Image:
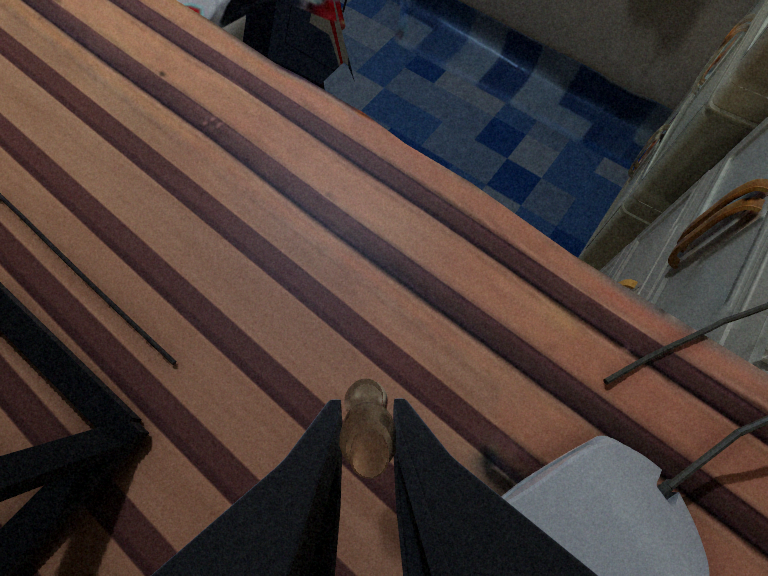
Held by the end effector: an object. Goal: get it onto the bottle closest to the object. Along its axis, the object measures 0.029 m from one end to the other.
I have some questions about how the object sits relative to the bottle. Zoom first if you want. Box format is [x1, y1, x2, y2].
[290, 350, 460, 520]
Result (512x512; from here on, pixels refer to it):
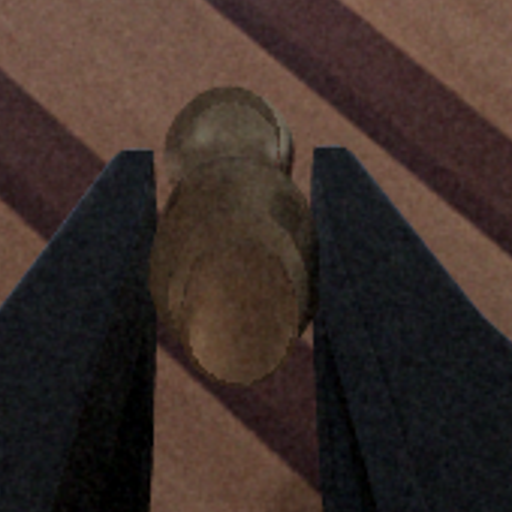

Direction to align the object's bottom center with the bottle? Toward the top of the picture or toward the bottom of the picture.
Up

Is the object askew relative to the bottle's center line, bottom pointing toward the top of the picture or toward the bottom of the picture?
Up

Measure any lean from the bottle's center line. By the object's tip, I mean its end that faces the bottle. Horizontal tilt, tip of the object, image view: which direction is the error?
Left

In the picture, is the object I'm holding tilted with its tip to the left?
Yes

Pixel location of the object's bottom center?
(236, 236)

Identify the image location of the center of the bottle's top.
(227, 139)

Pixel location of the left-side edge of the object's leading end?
(156, 237)

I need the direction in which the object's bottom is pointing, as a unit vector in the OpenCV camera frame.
[-0.04, 0.11, 0.99]

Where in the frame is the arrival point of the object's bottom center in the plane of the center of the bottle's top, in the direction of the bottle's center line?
(238, 244)

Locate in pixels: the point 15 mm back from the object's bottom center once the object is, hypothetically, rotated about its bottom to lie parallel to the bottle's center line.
(231, 222)

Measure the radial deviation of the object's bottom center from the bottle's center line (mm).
9.9
